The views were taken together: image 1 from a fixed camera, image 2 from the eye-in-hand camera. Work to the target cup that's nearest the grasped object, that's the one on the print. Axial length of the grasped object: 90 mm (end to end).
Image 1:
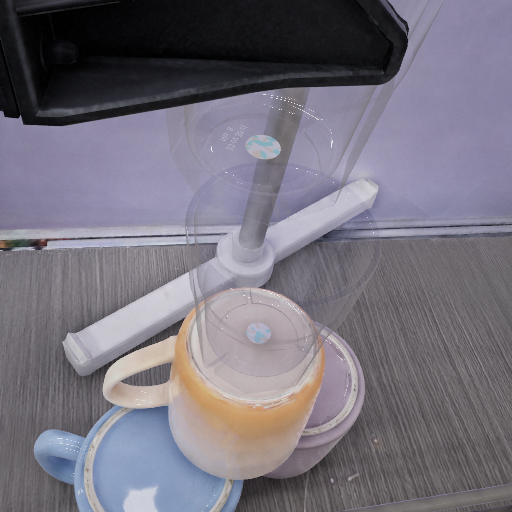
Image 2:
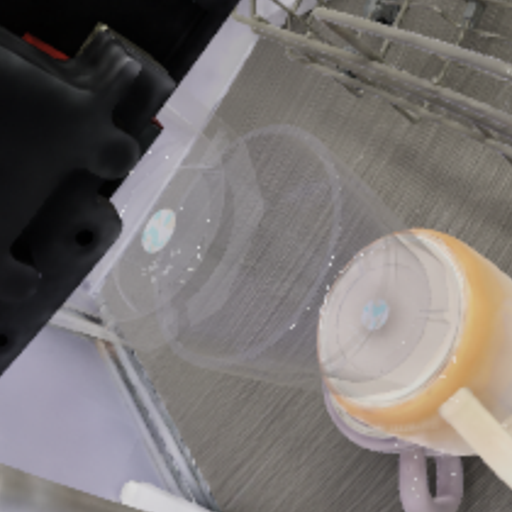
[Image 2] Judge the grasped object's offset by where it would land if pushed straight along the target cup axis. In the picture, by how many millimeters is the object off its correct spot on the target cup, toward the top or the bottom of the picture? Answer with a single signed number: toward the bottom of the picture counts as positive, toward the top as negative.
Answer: +8 mm
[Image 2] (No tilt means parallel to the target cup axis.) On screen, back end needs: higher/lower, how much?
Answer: Lower, 2.8°
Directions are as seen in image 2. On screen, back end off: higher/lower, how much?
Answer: Higher, 2.8°
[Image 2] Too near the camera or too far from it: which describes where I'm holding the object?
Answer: Too near the camera.
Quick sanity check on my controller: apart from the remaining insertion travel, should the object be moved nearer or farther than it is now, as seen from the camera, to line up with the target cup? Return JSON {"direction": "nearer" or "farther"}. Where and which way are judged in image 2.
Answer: {"direction": "farther"}
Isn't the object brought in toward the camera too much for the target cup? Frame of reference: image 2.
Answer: Yes
